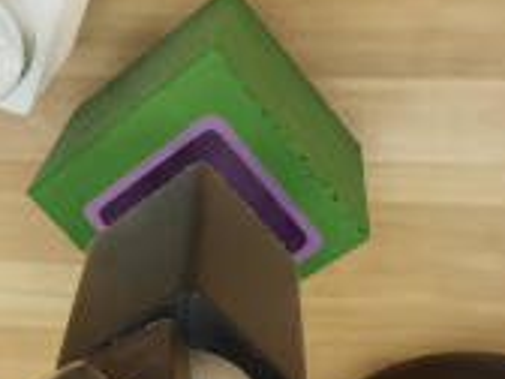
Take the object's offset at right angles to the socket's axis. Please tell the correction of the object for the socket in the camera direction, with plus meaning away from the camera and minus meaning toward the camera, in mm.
+8 mm
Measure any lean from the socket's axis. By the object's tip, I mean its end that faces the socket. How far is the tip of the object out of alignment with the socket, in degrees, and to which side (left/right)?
4 degrees, left
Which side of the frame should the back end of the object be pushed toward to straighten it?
Left
